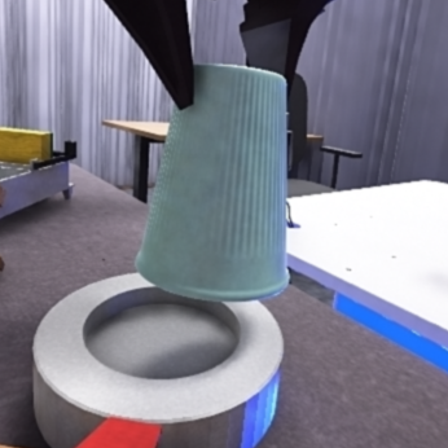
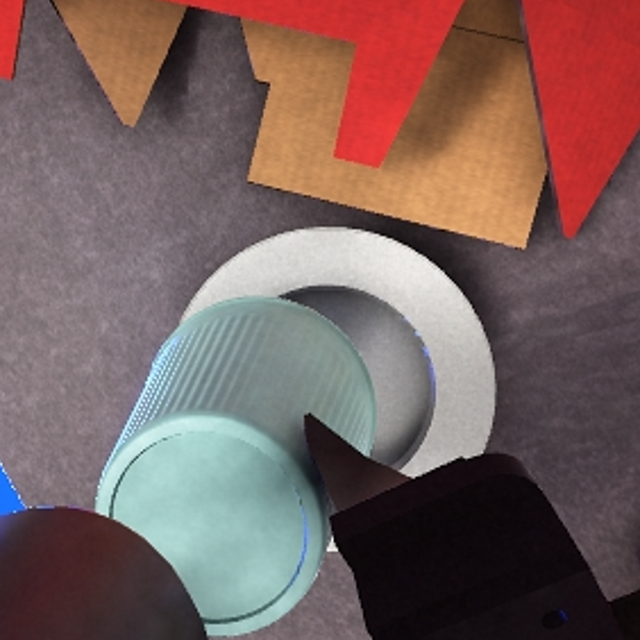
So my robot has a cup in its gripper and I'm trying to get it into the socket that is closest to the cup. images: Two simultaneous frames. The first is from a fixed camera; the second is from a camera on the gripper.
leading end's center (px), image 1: (212, 267)
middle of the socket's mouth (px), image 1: (164, 323)
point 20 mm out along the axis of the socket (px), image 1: (166, 291)
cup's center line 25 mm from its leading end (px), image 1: (217, 224)
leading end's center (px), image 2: (258, 410)
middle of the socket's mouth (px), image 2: (326, 391)
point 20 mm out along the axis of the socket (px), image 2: (326, 400)
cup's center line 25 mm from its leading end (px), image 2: (250, 429)
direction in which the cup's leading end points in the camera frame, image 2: [0.16, -0.13, 0.98]
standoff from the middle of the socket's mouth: 33.5 mm
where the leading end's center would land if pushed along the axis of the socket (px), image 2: (265, 395)
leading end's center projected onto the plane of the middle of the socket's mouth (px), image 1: (207, 321)
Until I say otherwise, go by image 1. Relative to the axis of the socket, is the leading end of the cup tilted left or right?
left
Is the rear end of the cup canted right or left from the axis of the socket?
right
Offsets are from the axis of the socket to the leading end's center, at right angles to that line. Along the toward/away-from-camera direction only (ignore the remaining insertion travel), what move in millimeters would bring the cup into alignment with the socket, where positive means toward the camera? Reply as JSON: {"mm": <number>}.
{"mm": 4.3}
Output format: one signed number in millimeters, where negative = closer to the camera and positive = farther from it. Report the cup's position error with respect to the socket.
4.3
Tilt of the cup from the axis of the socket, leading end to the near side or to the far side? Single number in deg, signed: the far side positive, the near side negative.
-4
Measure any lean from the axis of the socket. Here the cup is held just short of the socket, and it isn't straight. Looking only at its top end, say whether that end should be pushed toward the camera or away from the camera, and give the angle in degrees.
Toward the camera, 4°
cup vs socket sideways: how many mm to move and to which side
24.6 mm, left
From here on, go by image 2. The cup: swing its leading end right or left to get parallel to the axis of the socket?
left
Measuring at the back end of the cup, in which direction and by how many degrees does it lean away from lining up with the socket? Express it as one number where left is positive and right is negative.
+2°
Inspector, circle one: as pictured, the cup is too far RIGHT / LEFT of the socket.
Left
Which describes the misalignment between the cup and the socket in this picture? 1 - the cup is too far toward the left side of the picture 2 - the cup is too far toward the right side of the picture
1
